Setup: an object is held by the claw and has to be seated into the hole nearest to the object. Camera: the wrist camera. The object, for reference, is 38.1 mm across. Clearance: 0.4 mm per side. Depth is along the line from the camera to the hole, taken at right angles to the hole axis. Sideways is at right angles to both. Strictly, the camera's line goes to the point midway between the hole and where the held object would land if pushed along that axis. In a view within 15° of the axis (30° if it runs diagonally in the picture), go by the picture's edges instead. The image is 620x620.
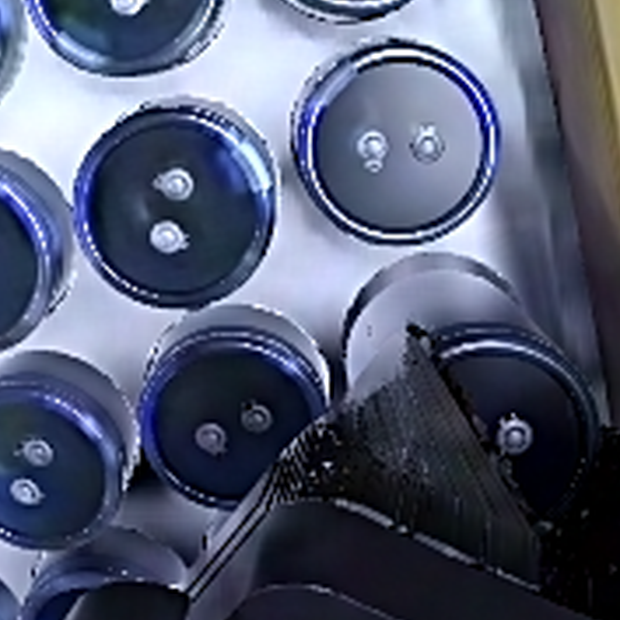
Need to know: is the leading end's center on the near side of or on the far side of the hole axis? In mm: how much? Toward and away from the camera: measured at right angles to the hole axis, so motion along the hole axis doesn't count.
Far side, 0.3 mm
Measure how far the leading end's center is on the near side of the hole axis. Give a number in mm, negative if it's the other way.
-0.3
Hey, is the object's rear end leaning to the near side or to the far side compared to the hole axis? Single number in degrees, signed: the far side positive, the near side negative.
-4
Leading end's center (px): (439, 359)
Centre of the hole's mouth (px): (434, 341)
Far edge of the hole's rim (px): (471, 415)
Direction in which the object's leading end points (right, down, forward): [-0.14, -0.03, 0.99]
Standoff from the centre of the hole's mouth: 9.1 mm
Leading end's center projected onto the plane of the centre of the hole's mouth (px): (431, 344)
